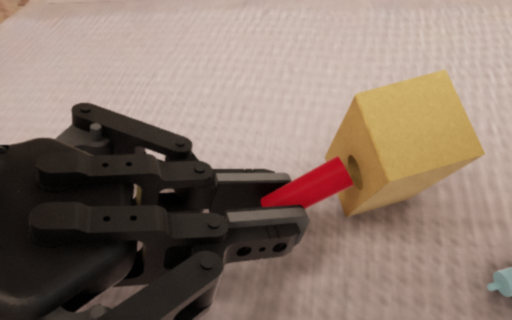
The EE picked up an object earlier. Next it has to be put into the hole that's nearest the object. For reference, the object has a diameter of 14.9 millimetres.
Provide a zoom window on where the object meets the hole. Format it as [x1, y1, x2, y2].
[250, 120, 390, 260]
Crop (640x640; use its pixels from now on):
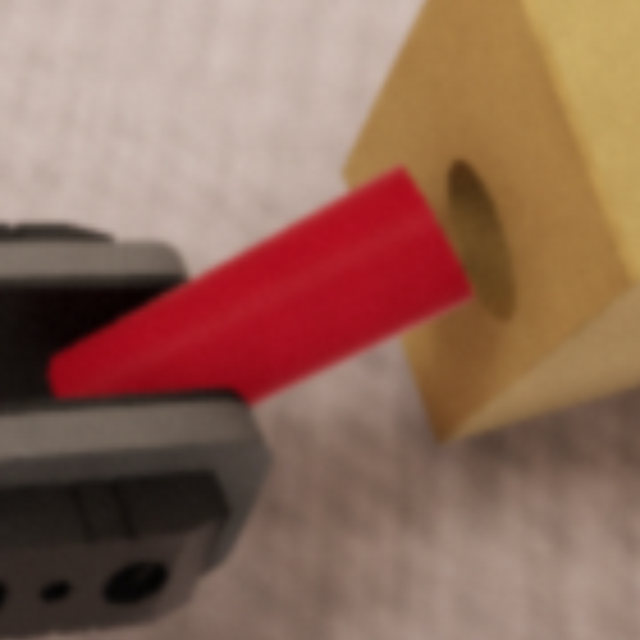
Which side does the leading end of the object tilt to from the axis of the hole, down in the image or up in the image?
up
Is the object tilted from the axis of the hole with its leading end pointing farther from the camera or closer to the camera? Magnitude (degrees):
closer, 11.8°
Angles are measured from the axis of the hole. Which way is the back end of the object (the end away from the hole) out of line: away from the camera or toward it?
Away from the camera
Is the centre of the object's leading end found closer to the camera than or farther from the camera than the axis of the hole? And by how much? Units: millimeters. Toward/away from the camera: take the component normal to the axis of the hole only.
closer, 1 mm
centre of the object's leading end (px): [437, 230]
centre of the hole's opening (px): [480, 241]
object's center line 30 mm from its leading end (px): [166, 371]
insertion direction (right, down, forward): [0.96, -0.27, 0.07]
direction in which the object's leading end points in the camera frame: [0.87, -0.47, -0.12]
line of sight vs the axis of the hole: 73.9°
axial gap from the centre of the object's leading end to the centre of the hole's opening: 4 mm
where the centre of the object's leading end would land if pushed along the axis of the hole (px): [476, 219]
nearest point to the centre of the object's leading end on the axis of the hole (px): [441, 252]
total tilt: 16.6°
